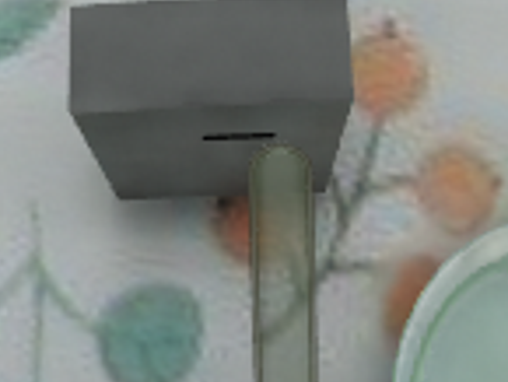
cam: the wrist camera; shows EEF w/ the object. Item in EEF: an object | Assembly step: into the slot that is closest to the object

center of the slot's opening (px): [238, 136]
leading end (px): [279, 143]
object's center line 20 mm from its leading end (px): [282, 262]
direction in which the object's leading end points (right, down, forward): [-0.03, -1.00, 0.02]
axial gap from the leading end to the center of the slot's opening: 0 mm
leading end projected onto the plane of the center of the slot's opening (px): [279, 143]
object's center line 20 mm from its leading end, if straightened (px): [284, 262]
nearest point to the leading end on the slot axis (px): [238, 136]

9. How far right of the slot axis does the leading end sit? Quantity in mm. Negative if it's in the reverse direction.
7

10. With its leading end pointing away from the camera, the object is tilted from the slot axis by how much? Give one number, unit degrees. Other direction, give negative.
-1.2
